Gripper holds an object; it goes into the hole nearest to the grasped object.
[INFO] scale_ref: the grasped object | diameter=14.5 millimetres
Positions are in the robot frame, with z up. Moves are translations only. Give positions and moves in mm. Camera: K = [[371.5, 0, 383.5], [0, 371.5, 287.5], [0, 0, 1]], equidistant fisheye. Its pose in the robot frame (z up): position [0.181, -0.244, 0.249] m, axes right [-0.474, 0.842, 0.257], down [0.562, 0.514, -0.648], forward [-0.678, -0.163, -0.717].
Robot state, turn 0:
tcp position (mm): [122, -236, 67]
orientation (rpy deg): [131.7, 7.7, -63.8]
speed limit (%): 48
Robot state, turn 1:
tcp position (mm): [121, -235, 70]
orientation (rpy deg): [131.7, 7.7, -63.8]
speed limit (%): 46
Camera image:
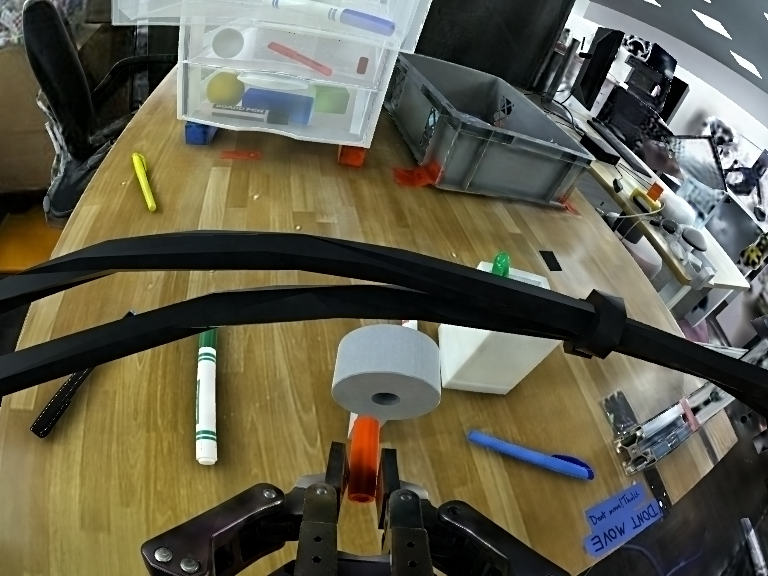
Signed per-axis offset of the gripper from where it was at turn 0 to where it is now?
[-1, 1, 3]
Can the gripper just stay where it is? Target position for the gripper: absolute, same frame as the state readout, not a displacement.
[121, -235, 70]
